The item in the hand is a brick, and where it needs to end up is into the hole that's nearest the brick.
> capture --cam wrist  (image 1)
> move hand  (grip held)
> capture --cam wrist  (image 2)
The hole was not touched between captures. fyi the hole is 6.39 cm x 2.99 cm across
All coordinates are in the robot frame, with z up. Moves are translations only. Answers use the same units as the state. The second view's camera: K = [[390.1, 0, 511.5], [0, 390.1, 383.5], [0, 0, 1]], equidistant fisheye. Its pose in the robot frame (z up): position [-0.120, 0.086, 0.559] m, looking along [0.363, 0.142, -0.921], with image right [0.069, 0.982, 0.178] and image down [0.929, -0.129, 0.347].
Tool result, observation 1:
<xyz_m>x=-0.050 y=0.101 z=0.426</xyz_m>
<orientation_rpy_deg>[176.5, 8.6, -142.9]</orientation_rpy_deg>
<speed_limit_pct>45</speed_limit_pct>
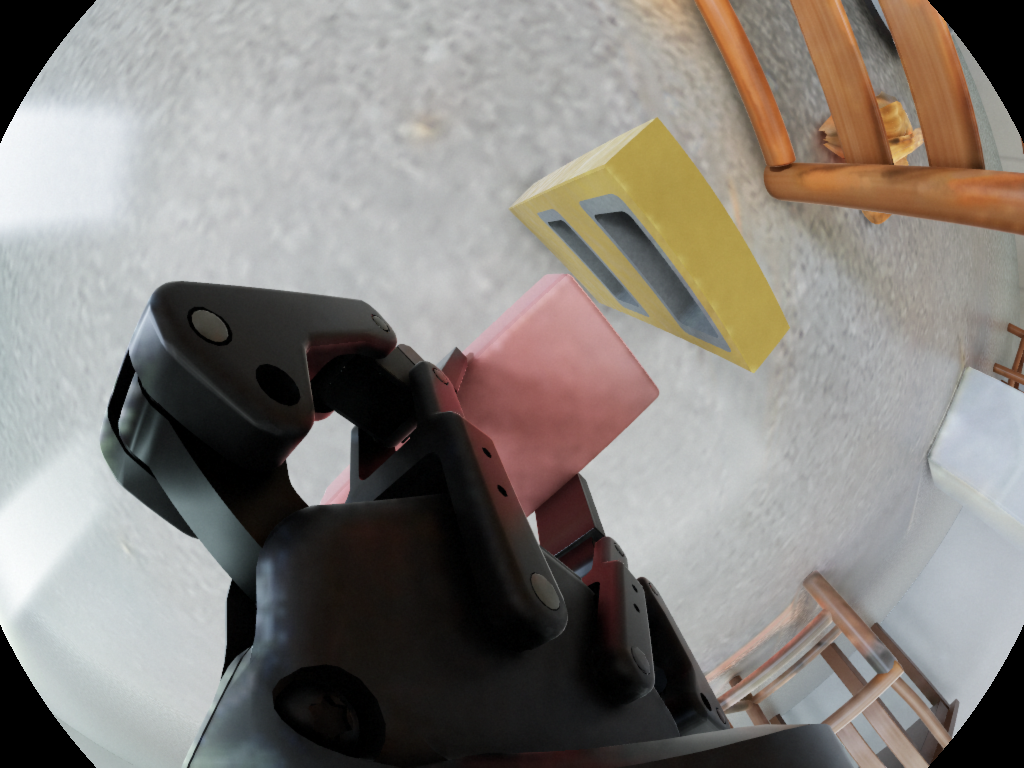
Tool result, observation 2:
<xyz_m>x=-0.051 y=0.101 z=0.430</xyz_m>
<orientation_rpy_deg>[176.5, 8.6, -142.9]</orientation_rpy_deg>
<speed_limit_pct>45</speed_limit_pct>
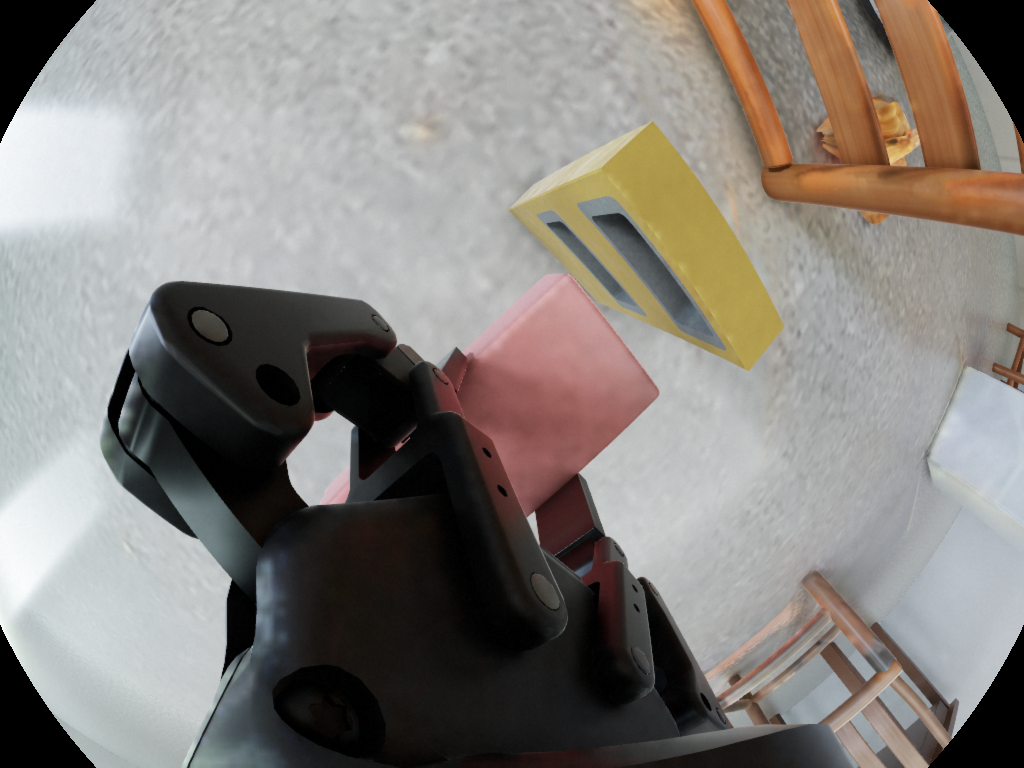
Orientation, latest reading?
[176.5, 8.6, -142.9]
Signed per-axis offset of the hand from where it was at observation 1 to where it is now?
x=-0.001 y=0.000 z=0.004
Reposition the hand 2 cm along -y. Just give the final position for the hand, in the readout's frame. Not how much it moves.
x=-0.051 y=0.081 z=0.430
